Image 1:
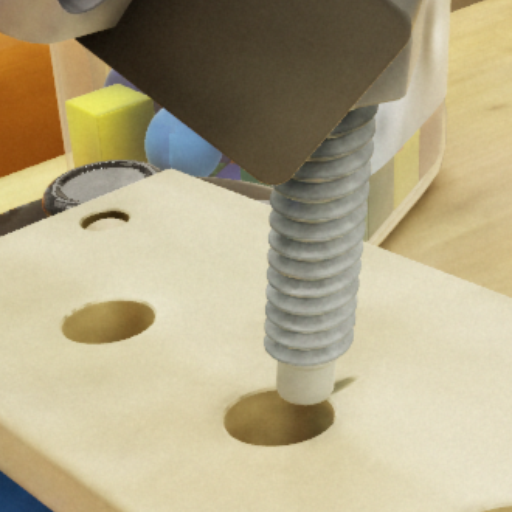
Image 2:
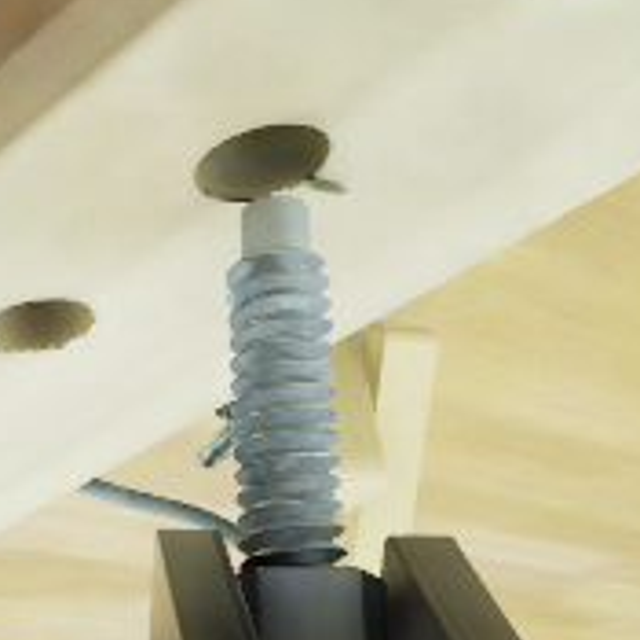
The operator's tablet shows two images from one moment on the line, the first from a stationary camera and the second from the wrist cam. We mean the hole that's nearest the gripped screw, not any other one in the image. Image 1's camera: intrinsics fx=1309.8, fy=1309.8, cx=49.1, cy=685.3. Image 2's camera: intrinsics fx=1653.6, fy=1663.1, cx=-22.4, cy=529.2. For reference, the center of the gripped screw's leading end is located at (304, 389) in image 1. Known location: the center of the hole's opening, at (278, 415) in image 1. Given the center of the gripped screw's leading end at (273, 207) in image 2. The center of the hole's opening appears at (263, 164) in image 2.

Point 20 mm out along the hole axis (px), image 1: (271, 270)
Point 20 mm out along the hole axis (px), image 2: (300, 332)
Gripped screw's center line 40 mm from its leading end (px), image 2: (293, 573)
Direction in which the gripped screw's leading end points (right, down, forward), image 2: [-0.01, -0.97, 0.22]
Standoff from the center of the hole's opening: 3 mm
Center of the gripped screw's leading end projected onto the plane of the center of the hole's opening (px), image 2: (267, 179)
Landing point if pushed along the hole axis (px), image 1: (305, 412)

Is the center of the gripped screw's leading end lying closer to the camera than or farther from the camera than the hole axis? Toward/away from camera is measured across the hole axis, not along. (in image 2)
Farther

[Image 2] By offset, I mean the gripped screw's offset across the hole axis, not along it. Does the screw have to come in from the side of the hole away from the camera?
Yes

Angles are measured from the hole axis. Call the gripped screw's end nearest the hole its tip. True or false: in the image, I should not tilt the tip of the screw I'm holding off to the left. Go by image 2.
False

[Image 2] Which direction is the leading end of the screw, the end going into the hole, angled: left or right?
right

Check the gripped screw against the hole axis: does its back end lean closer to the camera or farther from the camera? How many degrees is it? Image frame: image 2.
Farther, 5°

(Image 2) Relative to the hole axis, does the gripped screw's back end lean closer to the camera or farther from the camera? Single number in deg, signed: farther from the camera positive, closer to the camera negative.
+5

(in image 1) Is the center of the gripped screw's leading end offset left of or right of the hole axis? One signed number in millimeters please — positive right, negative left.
+3

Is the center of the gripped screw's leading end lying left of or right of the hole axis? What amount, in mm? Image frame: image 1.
Right, 3 mm
